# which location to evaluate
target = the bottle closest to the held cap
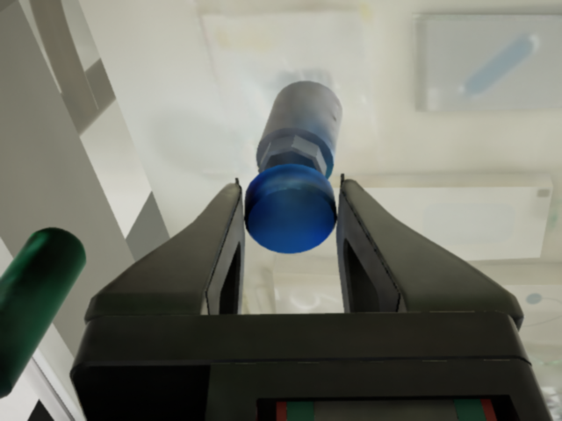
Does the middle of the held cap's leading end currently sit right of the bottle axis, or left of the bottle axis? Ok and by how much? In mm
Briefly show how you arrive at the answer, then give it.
Leading end at (289, 200), bottle at (291, 174)
Gap along the axis ≈ 14.6 mm
Pushed straight on, it lands at (297, 170)
Its miss has a component of 4.7 px right
Scale that way ≈ 3.24 px/mm
Offset = 4.7 / 3.24 = 1.5 mm
Answer: 1.5 mm right
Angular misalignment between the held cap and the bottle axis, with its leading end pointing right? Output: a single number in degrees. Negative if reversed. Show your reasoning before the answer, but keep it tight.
Leading end at (289, 200)
10 mm back along its center line: (291, 223)
If it were straight, that would be at (283, 222)
The difference has a component of 7.4 px right
At about 3.61 px/mm, that's 7.4 / 3.61 = 2.0 mm
Its tail end leans asin(2.0 / 10) = 12° that way, so its leading end points left
Answer: -12
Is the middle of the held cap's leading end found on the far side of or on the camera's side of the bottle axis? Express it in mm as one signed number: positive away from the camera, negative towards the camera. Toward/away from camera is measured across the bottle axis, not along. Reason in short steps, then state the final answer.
Leading end at (289, 200), bottle at (291, 174)
Gap along the axis ≈ 14.6 mm
Pushed straight on, it lands at (297, 170)
Its miss has a component of 5.3 px towards the camera
Scale that way ≈ 2.59 px/mm
Offset = 5.3 / 2.59 = 2.0 mm
Answer: -2.0
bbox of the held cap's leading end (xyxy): [244, 163, 334, 233]
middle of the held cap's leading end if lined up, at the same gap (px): (283, 204)
